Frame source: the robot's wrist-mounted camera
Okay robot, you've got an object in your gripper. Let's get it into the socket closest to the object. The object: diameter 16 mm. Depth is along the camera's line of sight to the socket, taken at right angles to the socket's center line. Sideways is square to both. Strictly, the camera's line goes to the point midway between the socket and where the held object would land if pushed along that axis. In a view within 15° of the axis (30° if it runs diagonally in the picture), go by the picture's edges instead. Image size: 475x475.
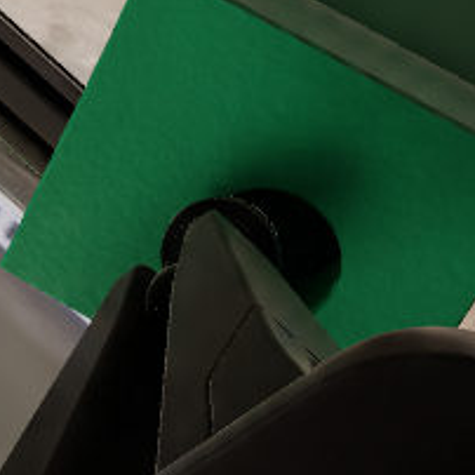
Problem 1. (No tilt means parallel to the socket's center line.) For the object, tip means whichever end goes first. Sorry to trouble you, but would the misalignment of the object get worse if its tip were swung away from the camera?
Yes

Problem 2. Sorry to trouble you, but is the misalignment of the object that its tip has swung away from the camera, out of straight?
Yes

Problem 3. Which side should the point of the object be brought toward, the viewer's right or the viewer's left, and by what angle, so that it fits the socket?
The viewer's left, 6°

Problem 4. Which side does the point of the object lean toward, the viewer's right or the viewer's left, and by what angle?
The viewer's right, 6°

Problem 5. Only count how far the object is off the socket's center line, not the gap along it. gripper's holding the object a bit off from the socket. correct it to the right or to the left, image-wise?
to the right
